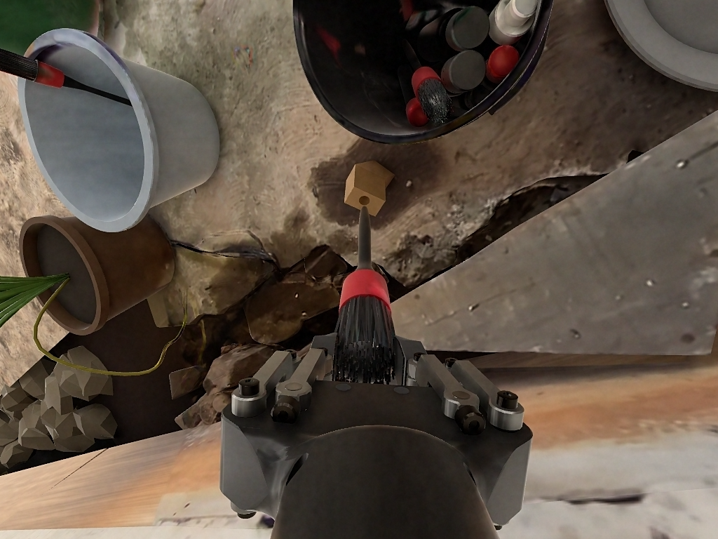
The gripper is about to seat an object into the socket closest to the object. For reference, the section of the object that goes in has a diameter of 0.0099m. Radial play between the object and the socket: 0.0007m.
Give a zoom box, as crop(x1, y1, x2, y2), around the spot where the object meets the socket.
crop(310, 170, 410, 270)
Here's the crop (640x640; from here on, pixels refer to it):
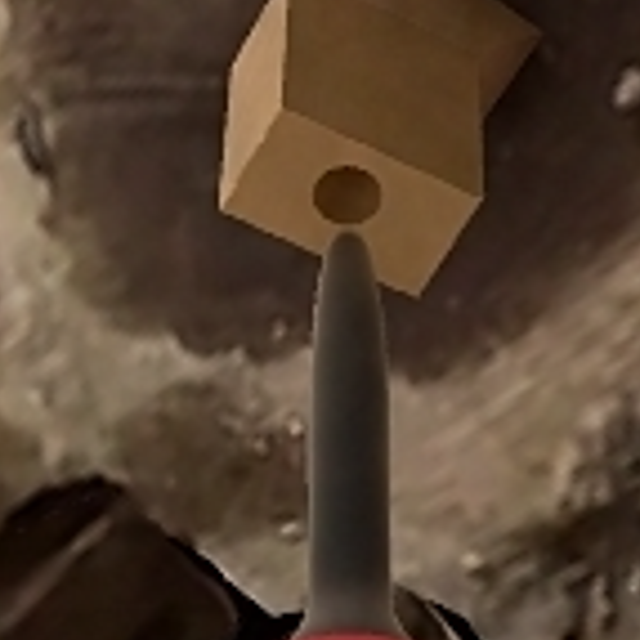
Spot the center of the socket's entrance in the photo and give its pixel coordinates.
(347, 195)
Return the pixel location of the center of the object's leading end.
(348, 242)
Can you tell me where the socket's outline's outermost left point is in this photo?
(312, 195)
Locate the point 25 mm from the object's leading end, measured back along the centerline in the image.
(348, 307)
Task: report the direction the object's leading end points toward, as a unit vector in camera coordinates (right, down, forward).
[0.01, -0.52, 0.86]
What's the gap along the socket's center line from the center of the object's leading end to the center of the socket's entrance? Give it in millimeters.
17.1 mm
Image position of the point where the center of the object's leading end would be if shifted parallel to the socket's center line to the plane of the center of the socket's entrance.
(349, 181)
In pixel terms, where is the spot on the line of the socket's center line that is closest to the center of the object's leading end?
(345, 256)
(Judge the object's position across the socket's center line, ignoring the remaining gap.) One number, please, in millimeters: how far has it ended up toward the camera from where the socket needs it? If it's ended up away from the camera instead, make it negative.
+2.7 mm
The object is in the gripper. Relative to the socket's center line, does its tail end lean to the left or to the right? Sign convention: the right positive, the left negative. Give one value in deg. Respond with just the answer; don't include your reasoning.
1
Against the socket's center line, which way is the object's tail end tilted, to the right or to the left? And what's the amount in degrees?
1° right
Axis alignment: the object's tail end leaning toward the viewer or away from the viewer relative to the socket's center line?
Toward
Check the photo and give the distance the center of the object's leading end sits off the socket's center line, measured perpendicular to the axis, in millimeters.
2.7
